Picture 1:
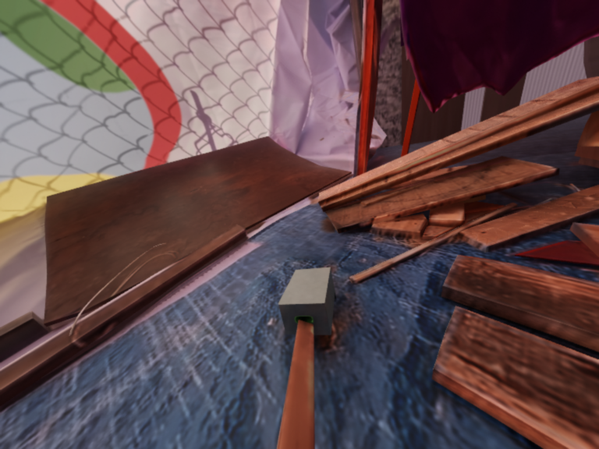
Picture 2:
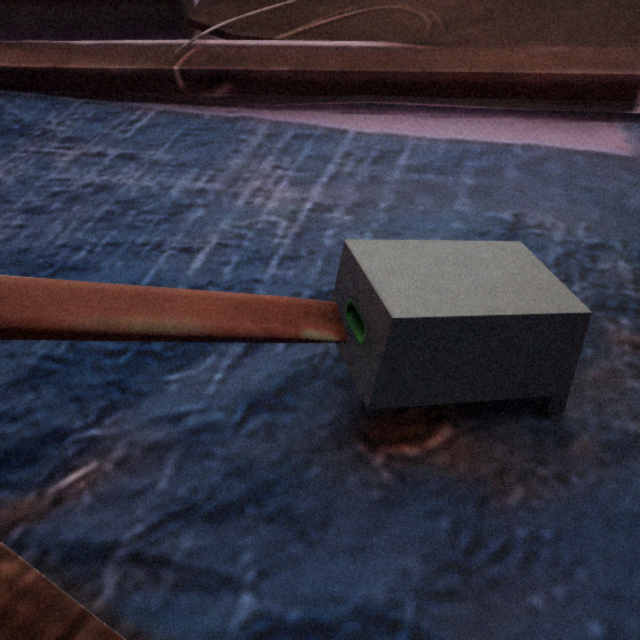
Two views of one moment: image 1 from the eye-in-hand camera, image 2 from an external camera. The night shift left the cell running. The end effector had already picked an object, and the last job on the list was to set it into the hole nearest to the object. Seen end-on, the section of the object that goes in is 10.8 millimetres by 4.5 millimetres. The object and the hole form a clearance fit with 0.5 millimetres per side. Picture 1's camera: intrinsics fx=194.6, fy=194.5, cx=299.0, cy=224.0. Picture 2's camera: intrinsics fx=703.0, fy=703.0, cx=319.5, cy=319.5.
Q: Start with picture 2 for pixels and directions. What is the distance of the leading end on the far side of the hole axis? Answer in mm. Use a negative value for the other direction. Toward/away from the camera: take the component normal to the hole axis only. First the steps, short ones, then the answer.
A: Picture 2: leading end at (341, 321), hole at (355, 321)
Picture 1: leading end at (305, 322), hole at (303, 319)
Let g be the gap along the axis, d the offset away from picture 2's camera, and s the offset downward in picture 2
s ≈ 0.1 mm
In picture 2 it looks 3.2 mm out along the axis: 0.93 g + 0.38 d = 3.2
In picture 1 it looks 1.8 mm across the axis (right is positive): -0.49 d + 0.87 s = 1.8
Solving: g = 4.9 mm, d = -3.5 mm
So: -3.5

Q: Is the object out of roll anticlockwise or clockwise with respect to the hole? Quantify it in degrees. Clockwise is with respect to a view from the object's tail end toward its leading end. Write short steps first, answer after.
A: Across its leading end, its midline runs from (335, 302) to (347, 342)
Matched to the hole, that would run from (331, 309) to (352, 335)
So it's rolled about 25° clockwise
So: 25° clockwise

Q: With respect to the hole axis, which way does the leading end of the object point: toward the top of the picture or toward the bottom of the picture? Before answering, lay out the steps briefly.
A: Leading end at (341, 321)
50 mm back along its center line: (129, 311)
If it were straight, that would be at (115, 328)
The difference has a component of 15.8 px toward the top of the picture
At about 5.06 px/mm, that's 15.8 / 5.06 = 3.1 mm
Its tail end leans asin(3.1 / 50) = 4° that way, so its leading end points toward the bottom of the picture
So: down

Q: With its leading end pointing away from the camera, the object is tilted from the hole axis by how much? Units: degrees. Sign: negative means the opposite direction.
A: 16
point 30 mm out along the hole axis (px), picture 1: (292, 359)
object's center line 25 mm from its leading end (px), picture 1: (303, 346)
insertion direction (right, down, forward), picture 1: [0.22, -0.26, 0.94]
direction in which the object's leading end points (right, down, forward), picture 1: [0.09, -0.03, 1.00]
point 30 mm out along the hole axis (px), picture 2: (230, 324)
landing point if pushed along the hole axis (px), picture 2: (360, 321)
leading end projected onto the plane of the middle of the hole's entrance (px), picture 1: (307, 317)

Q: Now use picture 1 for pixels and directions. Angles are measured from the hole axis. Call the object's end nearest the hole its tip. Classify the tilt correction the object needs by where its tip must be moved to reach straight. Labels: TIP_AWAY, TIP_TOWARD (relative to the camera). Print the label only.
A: TIP_TOWARD

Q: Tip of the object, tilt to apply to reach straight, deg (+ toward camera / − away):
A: 15°

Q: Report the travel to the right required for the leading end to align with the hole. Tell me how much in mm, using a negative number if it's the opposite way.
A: -1.8

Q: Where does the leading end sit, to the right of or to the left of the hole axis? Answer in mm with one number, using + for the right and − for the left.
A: 1.8

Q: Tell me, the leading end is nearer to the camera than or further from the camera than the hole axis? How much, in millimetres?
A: 3.0 mm nearer

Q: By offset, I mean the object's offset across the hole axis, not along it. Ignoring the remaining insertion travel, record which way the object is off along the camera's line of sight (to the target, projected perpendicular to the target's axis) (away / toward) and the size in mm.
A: Toward, 3.0 mm
